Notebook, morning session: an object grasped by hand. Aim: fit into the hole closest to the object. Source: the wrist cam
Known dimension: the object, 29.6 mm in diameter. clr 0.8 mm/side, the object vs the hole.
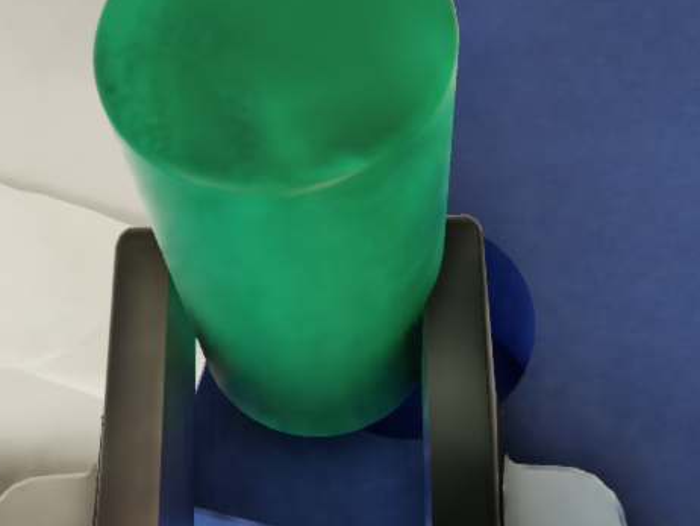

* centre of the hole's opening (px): (412, 324)
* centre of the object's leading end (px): (319, 326)
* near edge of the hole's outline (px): (447, 434)
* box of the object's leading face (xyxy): [203, 223, 436, 438]
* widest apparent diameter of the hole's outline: 242 px
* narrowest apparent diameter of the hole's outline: 218 px
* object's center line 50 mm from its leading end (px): (281, 98)
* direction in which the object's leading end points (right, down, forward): [0.09, 0.43, 0.90]
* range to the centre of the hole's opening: 15.1 cm
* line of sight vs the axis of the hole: 25°
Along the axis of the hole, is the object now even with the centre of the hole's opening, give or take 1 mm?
no
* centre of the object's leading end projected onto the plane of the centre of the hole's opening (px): (326, 345)
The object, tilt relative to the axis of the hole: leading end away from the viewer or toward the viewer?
away
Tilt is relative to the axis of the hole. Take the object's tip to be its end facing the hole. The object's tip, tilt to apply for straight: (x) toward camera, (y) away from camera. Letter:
x
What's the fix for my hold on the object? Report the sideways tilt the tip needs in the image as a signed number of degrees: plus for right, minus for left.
5°
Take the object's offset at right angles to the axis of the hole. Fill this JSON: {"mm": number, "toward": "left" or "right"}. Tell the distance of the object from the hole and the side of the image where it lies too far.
{"mm": 11.5, "toward": "left"}
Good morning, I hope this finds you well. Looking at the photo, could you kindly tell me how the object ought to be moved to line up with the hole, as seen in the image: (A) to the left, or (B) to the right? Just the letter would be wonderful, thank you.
B
